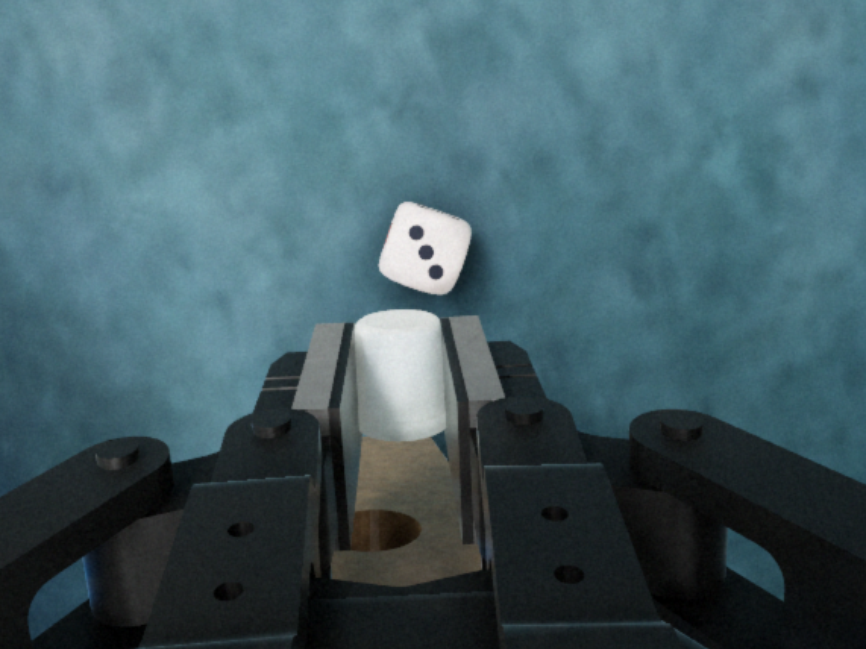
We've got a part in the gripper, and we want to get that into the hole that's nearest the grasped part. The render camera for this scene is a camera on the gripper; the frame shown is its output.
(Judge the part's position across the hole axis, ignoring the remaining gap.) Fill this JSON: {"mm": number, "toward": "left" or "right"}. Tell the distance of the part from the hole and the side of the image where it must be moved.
{"mm": 5.9, "toward": "left"}

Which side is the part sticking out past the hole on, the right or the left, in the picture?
right

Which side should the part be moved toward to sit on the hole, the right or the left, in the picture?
left

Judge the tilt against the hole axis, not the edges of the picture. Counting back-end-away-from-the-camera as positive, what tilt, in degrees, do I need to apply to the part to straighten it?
5 degrees

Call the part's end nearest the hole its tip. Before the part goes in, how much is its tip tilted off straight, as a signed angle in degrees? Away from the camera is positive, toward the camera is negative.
+5°

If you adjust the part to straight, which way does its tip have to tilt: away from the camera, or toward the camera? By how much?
Toward the camera, 5 degrees

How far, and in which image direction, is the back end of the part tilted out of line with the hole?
2° to the left

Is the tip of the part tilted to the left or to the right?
The tip is tilted to the right.

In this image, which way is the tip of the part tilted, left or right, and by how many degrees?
Right, 2 degrees

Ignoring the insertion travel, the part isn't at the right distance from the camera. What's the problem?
It's too close to the camera.

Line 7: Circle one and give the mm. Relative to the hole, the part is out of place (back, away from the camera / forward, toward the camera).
Forward, toward the camera, 7.1 mm
